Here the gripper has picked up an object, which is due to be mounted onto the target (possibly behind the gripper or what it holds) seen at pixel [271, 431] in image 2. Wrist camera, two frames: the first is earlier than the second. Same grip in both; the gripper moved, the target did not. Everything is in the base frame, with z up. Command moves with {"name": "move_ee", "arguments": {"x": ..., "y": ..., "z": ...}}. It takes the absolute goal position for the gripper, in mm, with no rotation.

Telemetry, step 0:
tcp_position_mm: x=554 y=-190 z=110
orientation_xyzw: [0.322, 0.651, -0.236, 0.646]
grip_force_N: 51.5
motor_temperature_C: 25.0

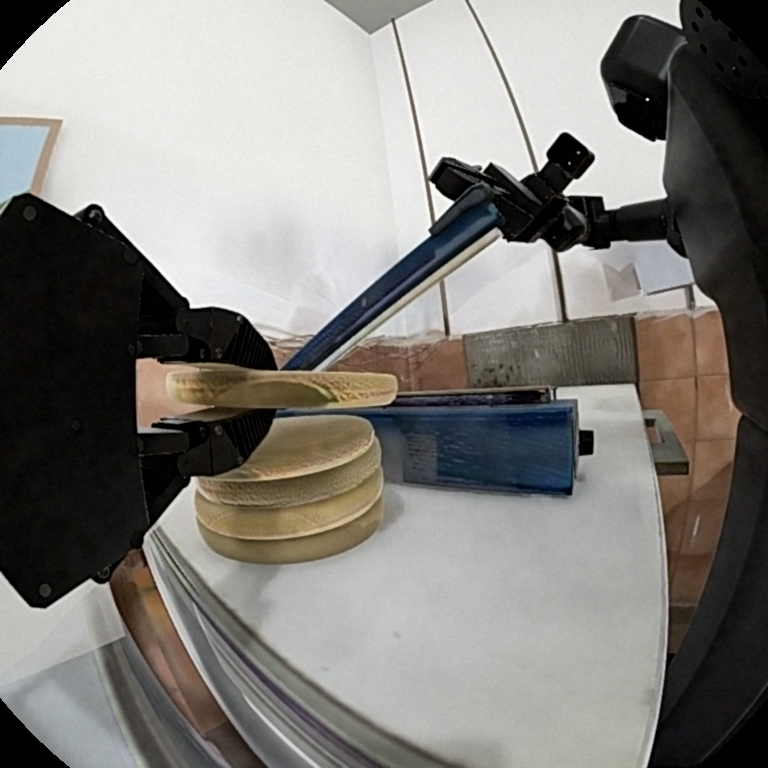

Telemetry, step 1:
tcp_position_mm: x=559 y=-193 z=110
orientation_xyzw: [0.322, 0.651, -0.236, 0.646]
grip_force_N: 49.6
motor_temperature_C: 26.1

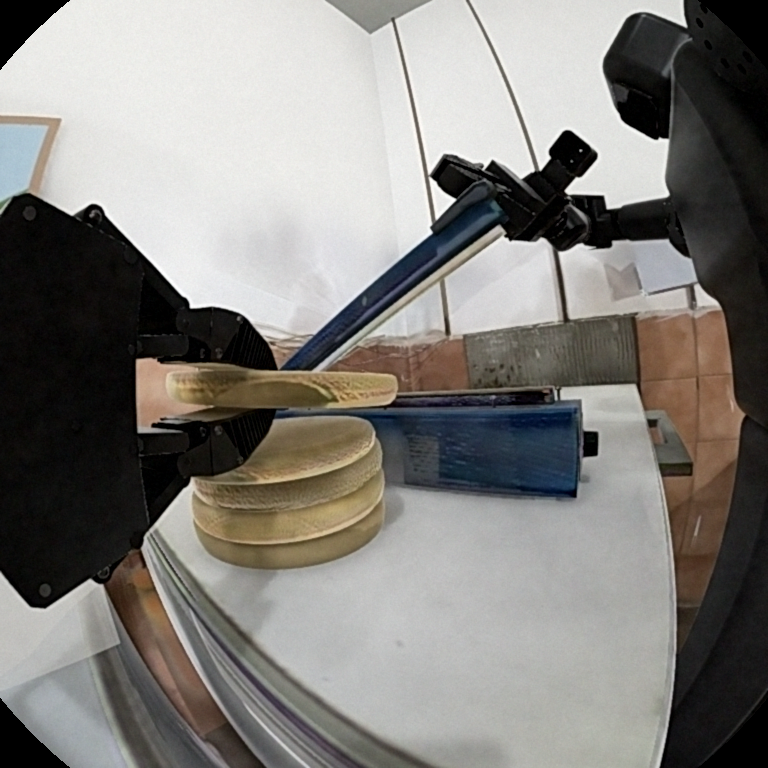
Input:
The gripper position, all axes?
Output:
x=559 y=-193 z=110
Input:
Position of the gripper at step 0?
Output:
x=554 y=-190 z=110
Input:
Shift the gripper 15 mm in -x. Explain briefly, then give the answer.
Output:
Now at x=559 y=-193 z=110
Move by x=-15 y=0 z=0
x: 559 - 15 = 544
y: -193 + 0 = -193
z: 110 + 0 = 110
Answer: {"name": "move_ee", "arguments": {"x": 544, "y": -193, "z": 110}}
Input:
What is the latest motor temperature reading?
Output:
26.1 C
